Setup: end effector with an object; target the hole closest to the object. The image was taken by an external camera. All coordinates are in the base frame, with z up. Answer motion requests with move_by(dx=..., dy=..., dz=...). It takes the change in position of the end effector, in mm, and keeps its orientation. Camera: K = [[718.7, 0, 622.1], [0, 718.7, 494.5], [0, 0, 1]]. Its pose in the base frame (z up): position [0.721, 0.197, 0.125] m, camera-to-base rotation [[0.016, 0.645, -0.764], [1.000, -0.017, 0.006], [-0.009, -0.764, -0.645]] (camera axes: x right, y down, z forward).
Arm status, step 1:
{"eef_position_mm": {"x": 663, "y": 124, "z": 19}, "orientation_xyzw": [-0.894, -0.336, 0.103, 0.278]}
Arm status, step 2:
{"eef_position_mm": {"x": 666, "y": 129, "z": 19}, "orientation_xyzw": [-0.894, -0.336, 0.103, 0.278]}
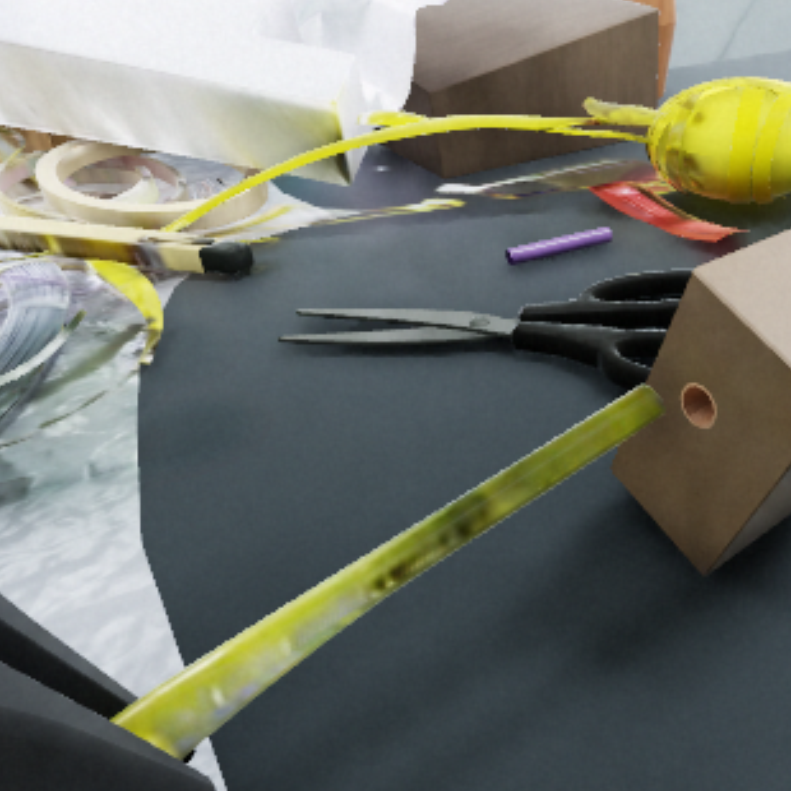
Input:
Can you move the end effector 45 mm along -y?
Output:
move_by(dx=0, dy=-45, dz=0)
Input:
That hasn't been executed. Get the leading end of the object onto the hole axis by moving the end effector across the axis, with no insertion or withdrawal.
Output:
move_by(dx=4, dy=4, dz=-2)
